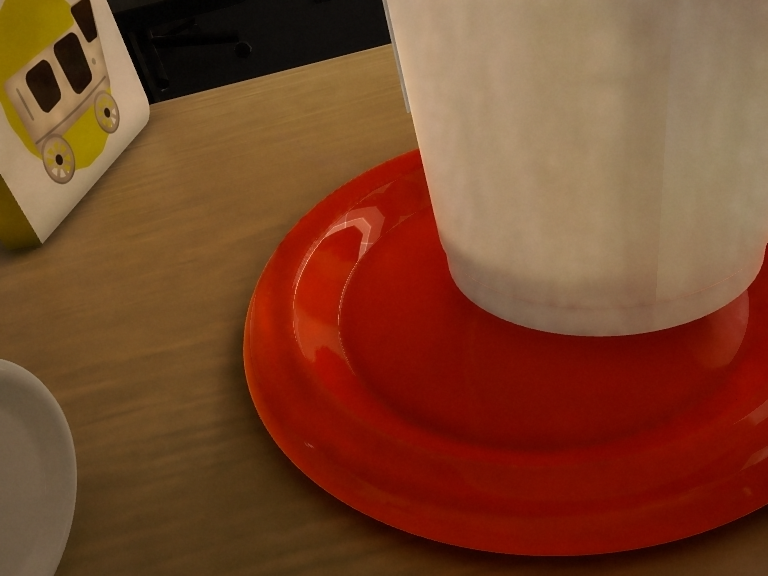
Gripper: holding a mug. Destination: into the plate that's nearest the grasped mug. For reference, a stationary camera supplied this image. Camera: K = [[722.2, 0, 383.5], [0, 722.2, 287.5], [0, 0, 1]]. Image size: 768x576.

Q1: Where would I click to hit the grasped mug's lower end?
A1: (596, 243)

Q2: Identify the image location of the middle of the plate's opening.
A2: (530, 259)

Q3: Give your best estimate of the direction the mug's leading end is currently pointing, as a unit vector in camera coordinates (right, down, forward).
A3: [0.18, 0.81, 0.56]

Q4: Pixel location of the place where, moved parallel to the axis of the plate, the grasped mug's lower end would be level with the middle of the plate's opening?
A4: (596, 263)

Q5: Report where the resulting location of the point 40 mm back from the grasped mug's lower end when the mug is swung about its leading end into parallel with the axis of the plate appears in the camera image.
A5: (597, 66)

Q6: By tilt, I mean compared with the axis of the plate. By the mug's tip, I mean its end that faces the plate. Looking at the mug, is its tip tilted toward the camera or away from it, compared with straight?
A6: toward

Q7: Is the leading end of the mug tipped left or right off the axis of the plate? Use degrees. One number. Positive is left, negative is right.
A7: 0

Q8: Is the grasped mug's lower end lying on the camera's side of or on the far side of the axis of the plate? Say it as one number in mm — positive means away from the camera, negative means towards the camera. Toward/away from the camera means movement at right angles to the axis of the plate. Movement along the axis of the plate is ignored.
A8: -2.4

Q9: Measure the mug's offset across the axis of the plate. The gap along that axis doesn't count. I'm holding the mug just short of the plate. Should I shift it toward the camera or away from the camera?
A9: I should shift it away from the camera.

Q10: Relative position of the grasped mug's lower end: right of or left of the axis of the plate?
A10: Right

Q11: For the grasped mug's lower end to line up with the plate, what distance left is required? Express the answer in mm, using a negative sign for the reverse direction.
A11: 14.4
